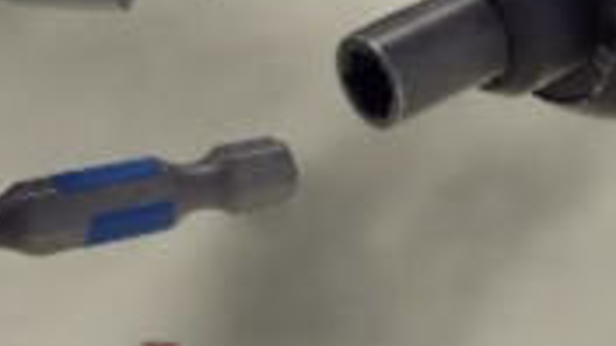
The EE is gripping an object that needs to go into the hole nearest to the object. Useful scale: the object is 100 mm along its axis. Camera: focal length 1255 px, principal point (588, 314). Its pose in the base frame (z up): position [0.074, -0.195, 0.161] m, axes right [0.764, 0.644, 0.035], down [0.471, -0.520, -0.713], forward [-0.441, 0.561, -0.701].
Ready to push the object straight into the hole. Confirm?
Not yet. Tilt the object's rear end 15 deg down in the image and 8 deg toward the camera, pivoting on its leading end. Shift the object 3.9 mm up in the image and 8.7 mm toward the camera. Then slide it straight in.
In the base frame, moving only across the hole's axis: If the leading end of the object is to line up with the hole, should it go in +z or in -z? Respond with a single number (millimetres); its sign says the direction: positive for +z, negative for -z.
8.6
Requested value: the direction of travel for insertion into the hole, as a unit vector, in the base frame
[0.03, 1.00, -0.04]
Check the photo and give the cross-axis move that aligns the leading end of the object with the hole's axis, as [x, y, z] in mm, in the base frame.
[4.1, 0.3, 8.6]
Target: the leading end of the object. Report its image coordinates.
(288, 168)
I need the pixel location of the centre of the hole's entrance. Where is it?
(367, 84)
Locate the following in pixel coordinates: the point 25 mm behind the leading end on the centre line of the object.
(30, 219)
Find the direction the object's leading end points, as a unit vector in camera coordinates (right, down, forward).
[0.83, -0.25, 0.50]
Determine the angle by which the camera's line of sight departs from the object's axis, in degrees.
71 deg
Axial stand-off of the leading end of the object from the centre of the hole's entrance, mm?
7.6 mm
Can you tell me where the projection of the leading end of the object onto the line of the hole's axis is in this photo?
(306, 113)
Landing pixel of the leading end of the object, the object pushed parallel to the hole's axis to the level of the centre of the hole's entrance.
(346, 138)
